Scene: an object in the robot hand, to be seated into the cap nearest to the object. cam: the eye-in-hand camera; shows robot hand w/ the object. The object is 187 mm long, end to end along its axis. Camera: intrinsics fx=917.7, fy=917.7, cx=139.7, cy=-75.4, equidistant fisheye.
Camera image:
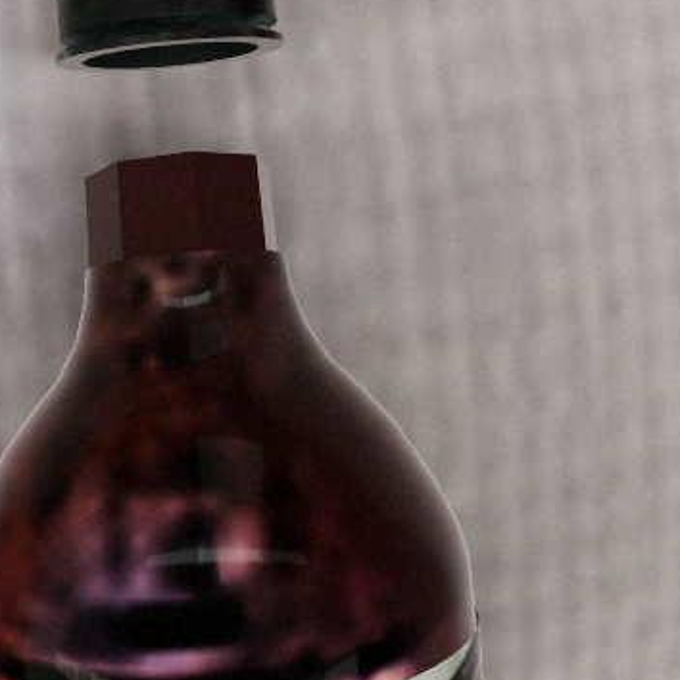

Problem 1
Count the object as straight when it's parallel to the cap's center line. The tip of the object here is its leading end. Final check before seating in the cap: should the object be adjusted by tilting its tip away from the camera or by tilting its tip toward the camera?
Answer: It should be adjusted by tilting its tip 14° toward the camera.
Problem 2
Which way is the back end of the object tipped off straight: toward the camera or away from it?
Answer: The back end is tipped toward the camera.
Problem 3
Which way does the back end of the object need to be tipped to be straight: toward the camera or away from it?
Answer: The back end needs to be tipped away from the camera.
